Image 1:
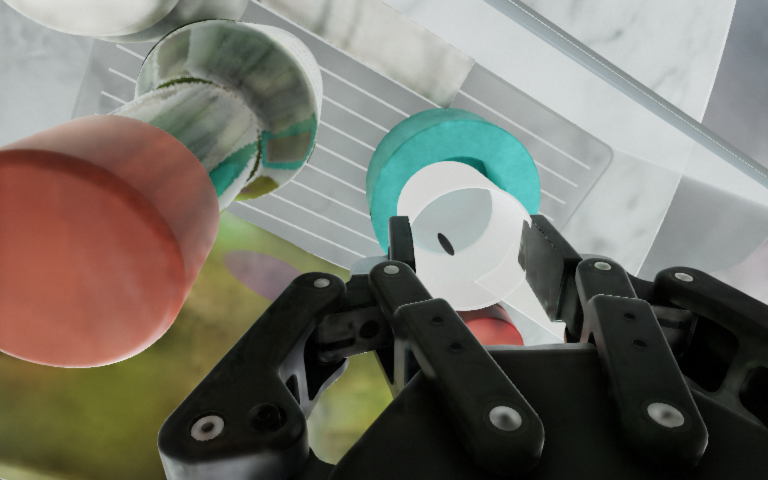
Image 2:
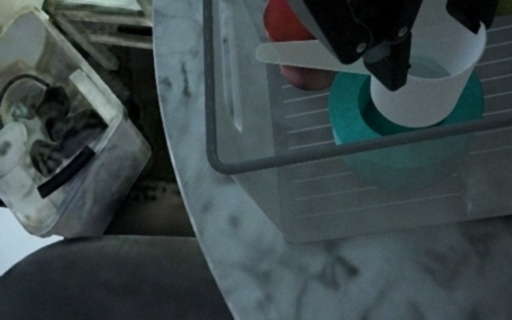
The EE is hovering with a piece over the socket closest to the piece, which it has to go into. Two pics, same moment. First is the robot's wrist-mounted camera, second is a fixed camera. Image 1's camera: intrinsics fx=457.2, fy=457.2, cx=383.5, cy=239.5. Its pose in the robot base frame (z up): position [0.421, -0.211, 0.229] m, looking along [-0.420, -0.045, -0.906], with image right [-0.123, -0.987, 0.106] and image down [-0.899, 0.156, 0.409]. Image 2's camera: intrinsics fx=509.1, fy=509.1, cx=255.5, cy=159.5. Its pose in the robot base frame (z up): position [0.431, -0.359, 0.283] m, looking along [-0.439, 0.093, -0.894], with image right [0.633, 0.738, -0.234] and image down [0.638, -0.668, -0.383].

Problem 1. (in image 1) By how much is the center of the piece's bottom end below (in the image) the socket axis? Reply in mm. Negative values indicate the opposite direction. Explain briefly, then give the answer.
Leading end at (445, 209), socket at (457, 207)
Gap along the axis ≈ 3.3 mm
Pushed straight in, it lands at (444, 207)
Its miss has a component of 0.8 px up in the image
Scale that way ≈ 2.07 px/mm
Offset = 0.8 / 2.07 = 0.4 mm
So: -0.4

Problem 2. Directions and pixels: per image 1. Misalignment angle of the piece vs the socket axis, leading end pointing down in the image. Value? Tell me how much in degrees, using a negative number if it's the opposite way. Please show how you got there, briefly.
Leading end at (445, 209)
30 mm back along its center line: (458, 232)
If it were straight, that would be at (463, 236)
The difference has a component of 4.7 px up in the image
At about 2.38 px/mm, that's 4.7 / 2.38 = 2.0 mm
Its rear end leans asin(2.0 / 30) = 4° that way, so its leading end points down in the image
So: 4

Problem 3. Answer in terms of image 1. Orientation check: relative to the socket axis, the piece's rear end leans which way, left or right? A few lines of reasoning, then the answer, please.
Leading end at (445, 209)
30 mm back along its center line: (458, 232)
If it were straight, that would be at (463, 236)
The difference has a component of 5.5 px left
At about 2.53 px/mm, that's 5.5 / 2.53 = 2.2 mm
Its rear end leans asin(2.2 / 30) = 4° that way, so its leading end points right
So: Left
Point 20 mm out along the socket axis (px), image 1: (469, 224)
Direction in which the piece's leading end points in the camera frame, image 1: [-0.03, -0.35, 0.94]
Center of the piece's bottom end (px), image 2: (413, 90)
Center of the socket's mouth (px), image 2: (403, 99)
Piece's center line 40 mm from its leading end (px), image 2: (426, 45)
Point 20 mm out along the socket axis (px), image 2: (404, 79)
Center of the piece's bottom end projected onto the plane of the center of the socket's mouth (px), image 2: (413, 93)
